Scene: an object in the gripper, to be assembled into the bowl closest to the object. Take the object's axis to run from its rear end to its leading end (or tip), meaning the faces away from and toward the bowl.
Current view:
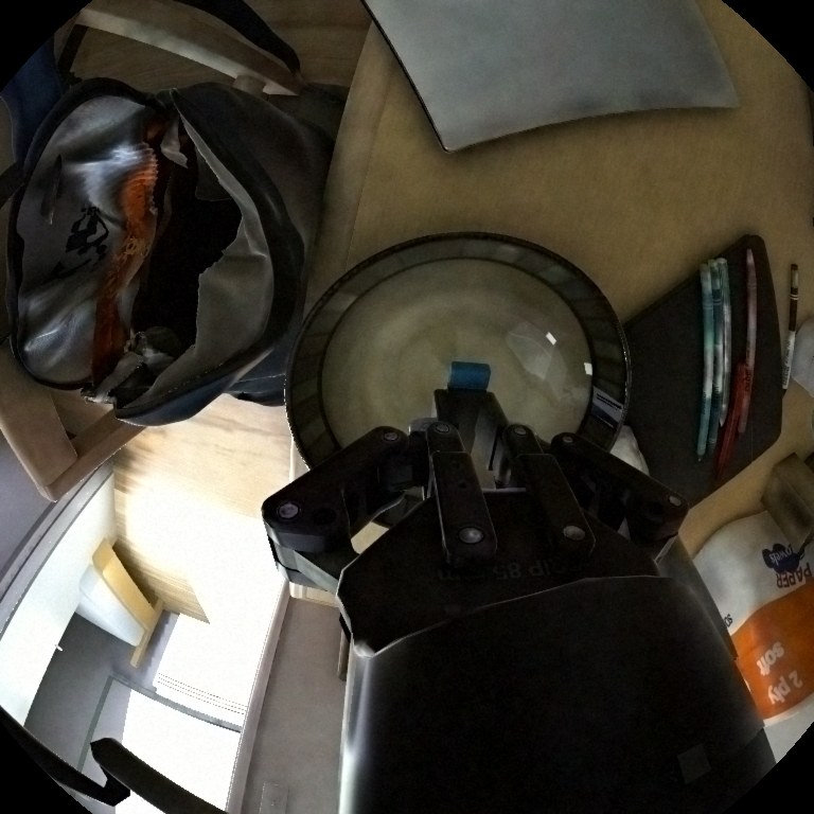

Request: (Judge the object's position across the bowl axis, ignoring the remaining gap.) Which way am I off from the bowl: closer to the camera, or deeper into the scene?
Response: Closer to the camera.
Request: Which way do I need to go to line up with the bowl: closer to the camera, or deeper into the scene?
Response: Deeper into the scene.
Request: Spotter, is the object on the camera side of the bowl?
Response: Yes
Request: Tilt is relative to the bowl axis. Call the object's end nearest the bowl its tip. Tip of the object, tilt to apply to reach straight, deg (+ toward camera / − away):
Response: -9°
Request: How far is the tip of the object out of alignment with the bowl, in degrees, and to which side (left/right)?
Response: 2 degrees, right
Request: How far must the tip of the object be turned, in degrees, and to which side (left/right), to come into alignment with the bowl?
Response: 2 degrees, left
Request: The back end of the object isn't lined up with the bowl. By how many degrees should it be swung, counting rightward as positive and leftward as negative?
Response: +2°
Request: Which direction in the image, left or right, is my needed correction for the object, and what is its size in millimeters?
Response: Right, 2.6 mm
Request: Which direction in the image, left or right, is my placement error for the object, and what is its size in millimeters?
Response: Left, 2.6 mm
